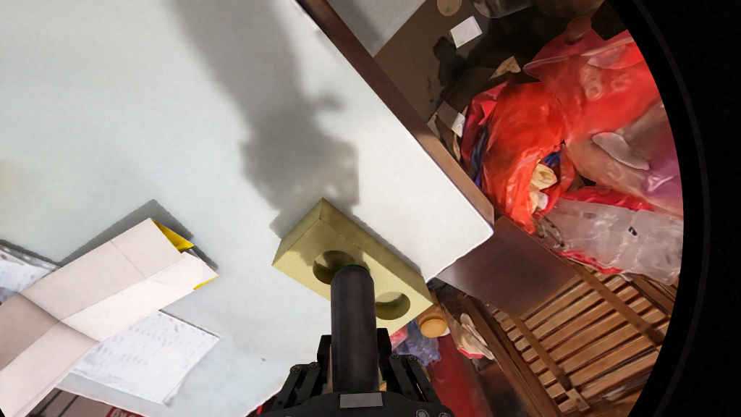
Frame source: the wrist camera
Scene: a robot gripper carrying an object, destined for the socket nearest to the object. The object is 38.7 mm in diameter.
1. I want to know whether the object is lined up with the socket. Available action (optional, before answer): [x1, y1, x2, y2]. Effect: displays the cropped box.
[260, 217, 460, 417]
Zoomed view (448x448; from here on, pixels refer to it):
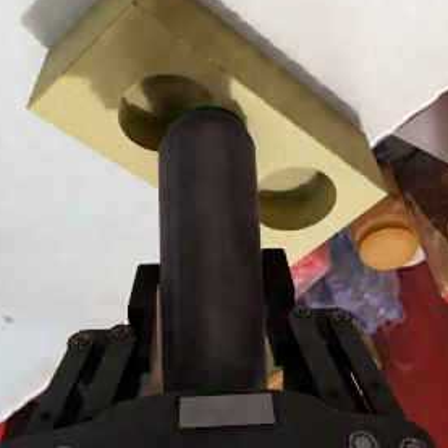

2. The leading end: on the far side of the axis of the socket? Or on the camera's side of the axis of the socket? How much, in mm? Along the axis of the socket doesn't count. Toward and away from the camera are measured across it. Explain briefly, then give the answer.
Leading end at (206, 139), socket at (167, 114)
Gap along the axis ≈ 1.4 mm
Pushed straight in, it lands at (206, 137)
Its miss has a component of 23.3 px away from the camera
Scale that way ≈ 1.92 px/mm
Offset = 23.3 / 1.92 = 12.1 mm
Answer: 12.1 mm to the far side

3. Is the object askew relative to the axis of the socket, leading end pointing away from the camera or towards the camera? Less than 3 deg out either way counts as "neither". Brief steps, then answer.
Leading end at (206, 139)
50 mm back along its center line: (210, 241)
If it were straight, that would be at (210, 243)
The difference has a component of 2.1 px towards the camera
At about 2.08 px/mm, that's 2.1 / 2.08 = 1.0 mm
Its tail end leans asin(1.0 / 50) = 1° that way, so its leading end points away from the camera
Answer: neither

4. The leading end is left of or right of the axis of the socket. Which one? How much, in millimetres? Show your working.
Leading end at (206, 139), socket at (167, 114)
Gap along the axis ≈ 1.4 mm
Pushed straight in, it lands at (206, 137)
Its miss has a component of 38.7 px right
Scale that way ≈ 2.47 px/mm
Offset = 38.7 / 2.47 = 15.7 mm
Answer: 15.7 mm right
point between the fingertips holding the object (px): (211, 279)
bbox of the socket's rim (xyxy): [117, 74, 217, 152]
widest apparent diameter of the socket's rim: 100 px
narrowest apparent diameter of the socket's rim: 78 px
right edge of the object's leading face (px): (248, 138)
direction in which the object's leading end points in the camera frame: [-0.09, -0.43, 0.90]
